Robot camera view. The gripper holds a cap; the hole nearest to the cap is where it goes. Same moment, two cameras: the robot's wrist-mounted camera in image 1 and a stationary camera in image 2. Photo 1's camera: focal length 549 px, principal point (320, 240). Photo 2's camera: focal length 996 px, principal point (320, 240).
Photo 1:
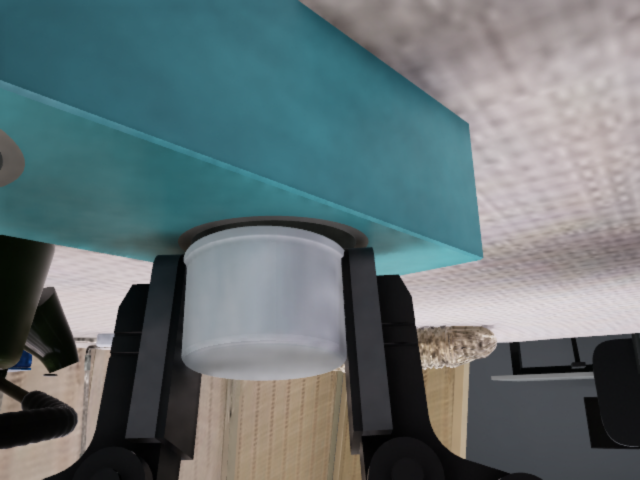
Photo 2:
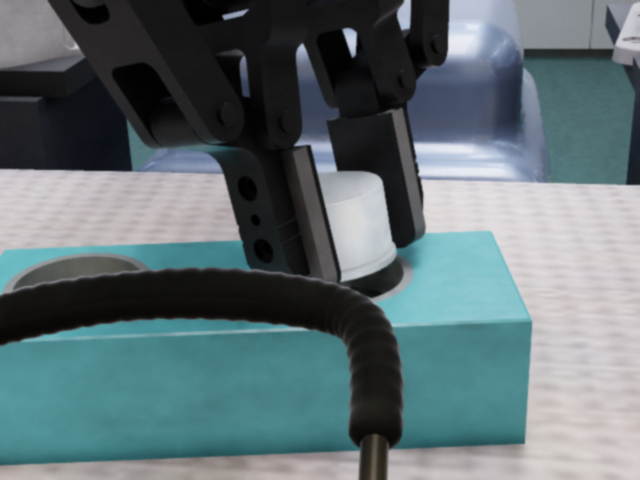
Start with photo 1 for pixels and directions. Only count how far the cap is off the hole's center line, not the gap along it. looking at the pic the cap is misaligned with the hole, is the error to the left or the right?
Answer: to the left
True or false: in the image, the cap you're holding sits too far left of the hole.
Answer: True
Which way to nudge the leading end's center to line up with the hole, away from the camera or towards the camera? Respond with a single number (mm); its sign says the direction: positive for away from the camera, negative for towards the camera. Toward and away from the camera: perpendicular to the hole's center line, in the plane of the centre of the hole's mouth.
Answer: 0
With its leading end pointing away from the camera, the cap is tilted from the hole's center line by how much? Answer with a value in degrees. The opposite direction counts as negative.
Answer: 9.9
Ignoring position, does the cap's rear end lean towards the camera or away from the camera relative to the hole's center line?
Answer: Towards
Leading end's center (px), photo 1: (266, 262)
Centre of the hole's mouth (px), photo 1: (274, 245)
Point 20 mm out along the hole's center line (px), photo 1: (274, 340)
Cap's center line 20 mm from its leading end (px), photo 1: (265, 356)
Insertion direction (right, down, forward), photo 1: [-0.02, -0.96, 0.28]
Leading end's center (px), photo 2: (334, 262)
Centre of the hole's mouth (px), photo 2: (340, 272)
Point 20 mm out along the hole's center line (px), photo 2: (338, 205)
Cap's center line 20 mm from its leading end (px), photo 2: (323, 191)
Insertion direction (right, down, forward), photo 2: [0.03, 0.91, 0.41]
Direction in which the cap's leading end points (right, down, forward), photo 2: [0.16, 0.94, 0.29]
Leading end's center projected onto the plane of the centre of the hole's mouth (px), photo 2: (335, 274)
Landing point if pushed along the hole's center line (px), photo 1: (266, 245)
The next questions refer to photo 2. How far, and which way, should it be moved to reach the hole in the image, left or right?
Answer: 1 mm right
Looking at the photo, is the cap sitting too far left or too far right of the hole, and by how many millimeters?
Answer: Too far left, 1 mm
